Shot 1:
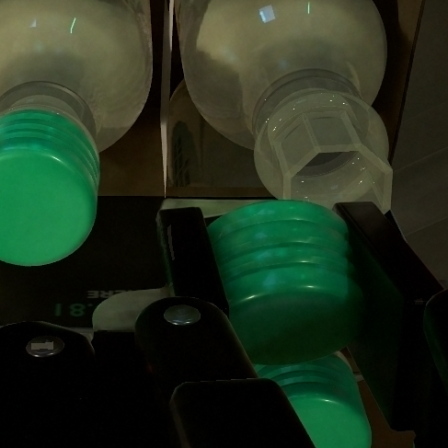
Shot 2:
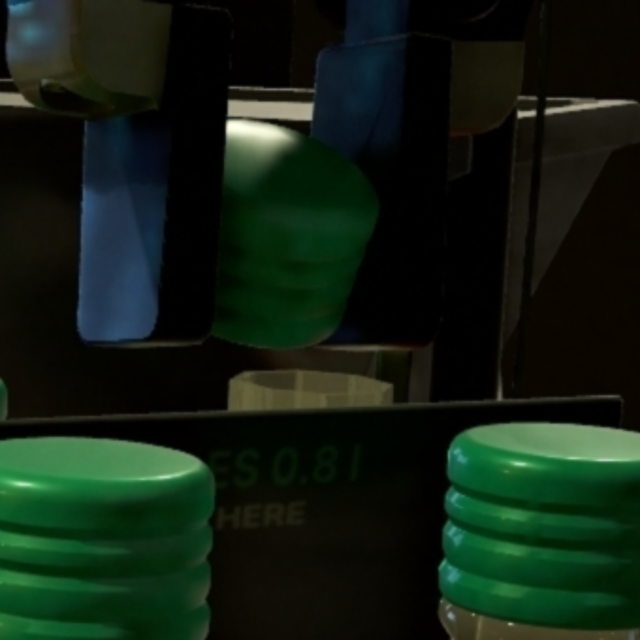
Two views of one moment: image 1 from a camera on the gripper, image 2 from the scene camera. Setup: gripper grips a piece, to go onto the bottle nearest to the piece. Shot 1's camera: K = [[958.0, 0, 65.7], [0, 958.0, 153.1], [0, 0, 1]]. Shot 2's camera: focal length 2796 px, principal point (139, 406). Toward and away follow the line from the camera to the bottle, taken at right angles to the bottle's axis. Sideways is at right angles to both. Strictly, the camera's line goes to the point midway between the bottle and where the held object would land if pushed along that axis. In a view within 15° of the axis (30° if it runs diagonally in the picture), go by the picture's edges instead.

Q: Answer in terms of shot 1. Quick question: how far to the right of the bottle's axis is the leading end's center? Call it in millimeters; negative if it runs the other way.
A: -13.1
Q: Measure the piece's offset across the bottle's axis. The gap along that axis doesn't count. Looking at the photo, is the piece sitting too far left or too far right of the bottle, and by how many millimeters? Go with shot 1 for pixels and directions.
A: Too far left, 13.1 mm
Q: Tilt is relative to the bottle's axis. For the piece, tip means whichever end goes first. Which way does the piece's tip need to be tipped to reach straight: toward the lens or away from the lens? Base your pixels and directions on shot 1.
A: Away from the lens, by 25°.
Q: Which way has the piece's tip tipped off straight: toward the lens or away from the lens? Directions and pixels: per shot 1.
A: Toward the lens, by 25°.
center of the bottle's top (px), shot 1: (337, 192)
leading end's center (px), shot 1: (271, 240)
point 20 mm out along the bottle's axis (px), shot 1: (361, 252)
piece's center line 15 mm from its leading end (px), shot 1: (284, 319)
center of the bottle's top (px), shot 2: (311, 382)
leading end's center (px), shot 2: (236, 293)
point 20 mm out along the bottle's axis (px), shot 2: (321, 220)
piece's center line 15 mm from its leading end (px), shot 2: (273, 185)
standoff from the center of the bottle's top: 11.4 mm
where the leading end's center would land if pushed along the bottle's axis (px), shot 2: (231, 388)
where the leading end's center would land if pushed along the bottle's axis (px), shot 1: (263, 207)
